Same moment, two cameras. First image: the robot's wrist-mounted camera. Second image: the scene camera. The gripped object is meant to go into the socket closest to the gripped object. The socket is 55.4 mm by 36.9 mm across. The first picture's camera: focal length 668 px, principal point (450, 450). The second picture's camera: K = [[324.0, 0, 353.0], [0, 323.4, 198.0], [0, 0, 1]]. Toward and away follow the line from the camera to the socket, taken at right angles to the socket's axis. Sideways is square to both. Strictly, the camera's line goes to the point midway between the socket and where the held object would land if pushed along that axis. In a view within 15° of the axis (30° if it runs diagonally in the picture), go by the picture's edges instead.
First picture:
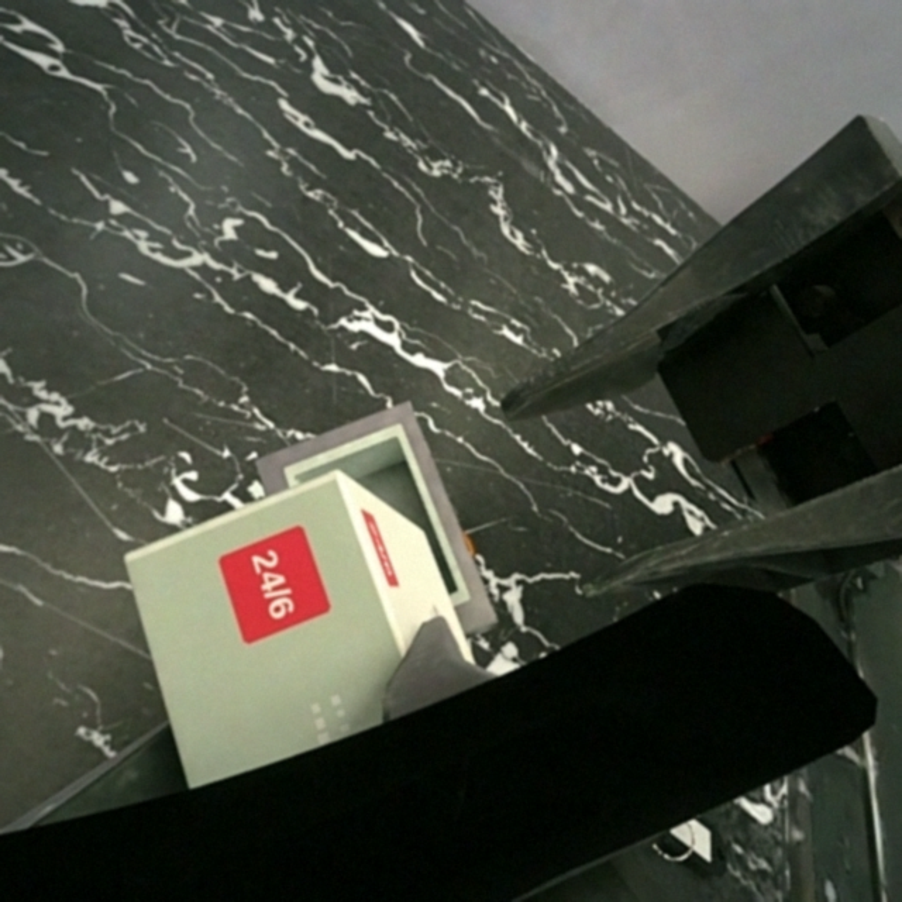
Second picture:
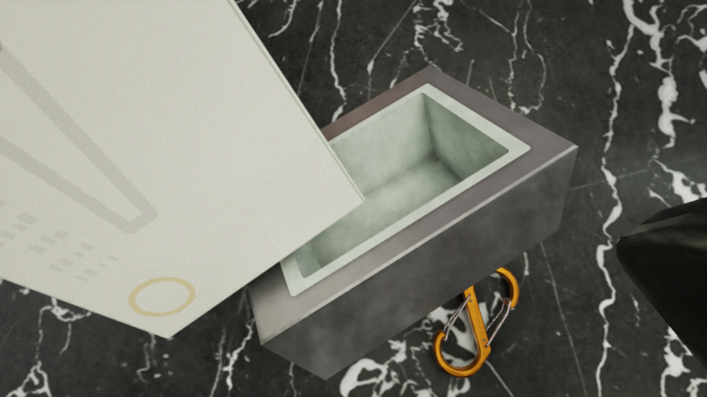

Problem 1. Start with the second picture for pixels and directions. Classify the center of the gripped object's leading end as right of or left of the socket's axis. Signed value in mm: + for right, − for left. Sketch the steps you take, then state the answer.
Leading end at (254, 222), socket at (372, 169)
Gap along the axis ≈ 3.8 mm
Pushed straight in, it lands at (262, 230)
Its miss has a component of 125.4 px left
Scale that way ≈ 3.83 px/mm
Offset = 125.4 / 3.83 = 32.7 mm
Final answer: -32.7
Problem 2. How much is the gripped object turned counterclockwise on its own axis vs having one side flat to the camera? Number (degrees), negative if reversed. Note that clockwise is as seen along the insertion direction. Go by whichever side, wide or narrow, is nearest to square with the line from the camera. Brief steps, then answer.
Across its leading end, its midline runs from (169, 281) to (339, 162)
Square to the camera, that would run from (174, 307) to (322, 150)
So it's rolled about 21° clockwise
Final answer: -21
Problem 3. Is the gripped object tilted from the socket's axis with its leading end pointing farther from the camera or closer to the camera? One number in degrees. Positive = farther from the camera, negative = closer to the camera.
-3
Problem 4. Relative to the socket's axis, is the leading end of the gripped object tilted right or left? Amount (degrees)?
Right, 5°
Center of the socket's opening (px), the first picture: (373, 531)
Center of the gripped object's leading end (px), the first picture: (402, 631)
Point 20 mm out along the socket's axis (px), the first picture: (362, 518)
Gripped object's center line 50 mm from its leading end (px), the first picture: (371, 646)
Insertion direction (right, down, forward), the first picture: [0.06, 0.30, 0.95]
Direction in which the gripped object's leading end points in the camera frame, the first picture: [0.07, 0.20, 0.98]
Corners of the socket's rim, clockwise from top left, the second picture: (265, 184), (421, 91), (511, 151), (303, 279)
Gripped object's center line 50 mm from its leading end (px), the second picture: (39, 37)
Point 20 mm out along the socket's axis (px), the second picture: (347, 108)
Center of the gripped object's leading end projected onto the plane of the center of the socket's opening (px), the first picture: (403, 632)
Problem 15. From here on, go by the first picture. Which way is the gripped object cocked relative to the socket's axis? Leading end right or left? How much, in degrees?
Right, 1°
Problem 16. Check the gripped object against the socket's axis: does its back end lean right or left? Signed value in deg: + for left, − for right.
1
